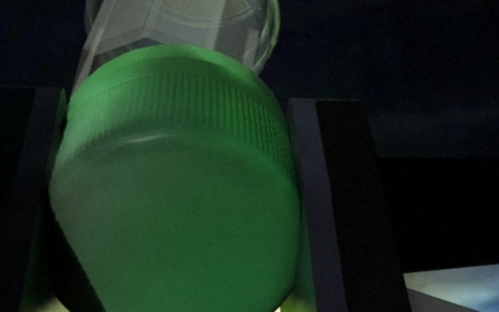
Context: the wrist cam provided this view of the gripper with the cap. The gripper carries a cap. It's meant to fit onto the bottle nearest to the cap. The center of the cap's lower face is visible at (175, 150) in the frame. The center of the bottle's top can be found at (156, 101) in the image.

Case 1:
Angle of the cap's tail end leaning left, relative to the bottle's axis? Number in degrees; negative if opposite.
-6

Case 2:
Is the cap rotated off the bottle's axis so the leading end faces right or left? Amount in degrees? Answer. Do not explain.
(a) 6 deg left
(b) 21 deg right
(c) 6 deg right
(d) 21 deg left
a

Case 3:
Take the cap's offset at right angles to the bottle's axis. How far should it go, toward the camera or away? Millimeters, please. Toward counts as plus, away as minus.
-1.2 mm

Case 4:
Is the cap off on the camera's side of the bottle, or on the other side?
the camera's side

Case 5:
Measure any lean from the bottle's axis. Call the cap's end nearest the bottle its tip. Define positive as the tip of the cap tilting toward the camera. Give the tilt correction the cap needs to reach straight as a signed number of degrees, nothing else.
14

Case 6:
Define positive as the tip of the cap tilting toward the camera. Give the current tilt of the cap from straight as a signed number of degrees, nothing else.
-14

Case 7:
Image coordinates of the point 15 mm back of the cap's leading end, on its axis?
(173, 230)

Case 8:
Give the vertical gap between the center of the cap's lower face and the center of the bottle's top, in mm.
8.2 mm

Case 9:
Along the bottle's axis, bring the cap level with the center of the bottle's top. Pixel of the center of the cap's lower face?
(187, 103)

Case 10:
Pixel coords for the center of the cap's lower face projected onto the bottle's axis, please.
(142, 148)
